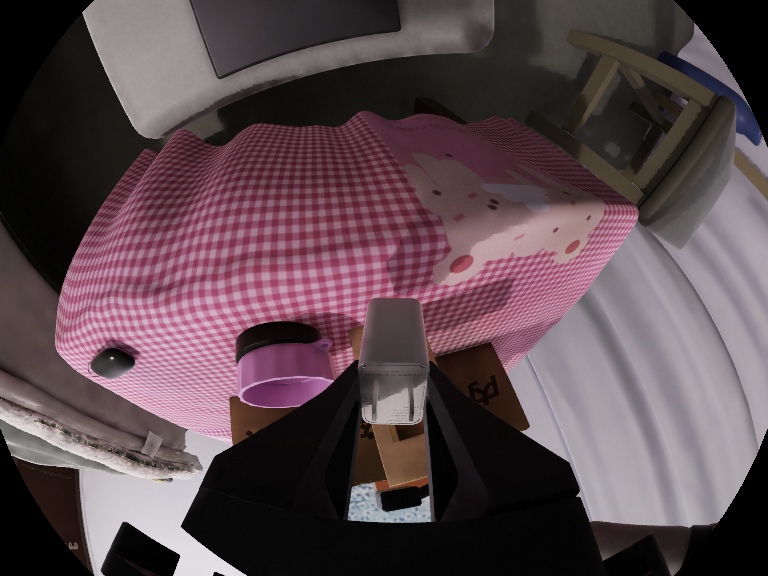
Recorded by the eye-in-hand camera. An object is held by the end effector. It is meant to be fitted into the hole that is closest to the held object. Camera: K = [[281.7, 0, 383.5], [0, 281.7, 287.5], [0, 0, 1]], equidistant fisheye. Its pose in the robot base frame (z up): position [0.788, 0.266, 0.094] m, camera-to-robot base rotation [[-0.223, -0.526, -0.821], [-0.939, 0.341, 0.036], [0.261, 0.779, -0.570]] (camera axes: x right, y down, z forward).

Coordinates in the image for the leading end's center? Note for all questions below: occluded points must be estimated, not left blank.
x=392, y=388

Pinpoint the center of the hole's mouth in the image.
x=405, y=399

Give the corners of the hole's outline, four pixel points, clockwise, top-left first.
x=372, y=371, x=416, y=356, x=441, y=427, x=393, y=443

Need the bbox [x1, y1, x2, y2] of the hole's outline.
[372, 356, 441, 443]

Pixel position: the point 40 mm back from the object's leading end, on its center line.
x=394, y=325

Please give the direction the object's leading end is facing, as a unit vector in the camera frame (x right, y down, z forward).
[0.00, 0.87, 0.50]

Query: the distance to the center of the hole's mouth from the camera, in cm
17.2 cm

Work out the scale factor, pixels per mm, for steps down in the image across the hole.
1.6

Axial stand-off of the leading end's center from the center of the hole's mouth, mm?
Hard to tell from nearly end-on: probably 20 to 38 mm. A look from the side would settle it.

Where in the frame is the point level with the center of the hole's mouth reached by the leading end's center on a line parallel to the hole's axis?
x=402, y=398

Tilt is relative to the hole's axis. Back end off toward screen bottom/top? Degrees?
Toward screen top, 27°

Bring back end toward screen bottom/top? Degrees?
Toward screen bottom, 27°

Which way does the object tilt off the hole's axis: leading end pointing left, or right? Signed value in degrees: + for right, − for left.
-11

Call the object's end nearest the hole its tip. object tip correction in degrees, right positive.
11

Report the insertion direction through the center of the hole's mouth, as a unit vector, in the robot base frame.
[-1.00, 0.00, 0.00]

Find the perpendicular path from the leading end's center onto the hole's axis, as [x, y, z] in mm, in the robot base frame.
[0.0, -1.4, 0.8]

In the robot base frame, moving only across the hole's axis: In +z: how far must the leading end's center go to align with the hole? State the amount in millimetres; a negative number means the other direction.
1

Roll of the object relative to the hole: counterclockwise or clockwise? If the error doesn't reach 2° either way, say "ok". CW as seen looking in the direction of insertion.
Clockwise

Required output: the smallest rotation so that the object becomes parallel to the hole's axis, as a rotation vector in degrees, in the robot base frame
[0, -23, 19]
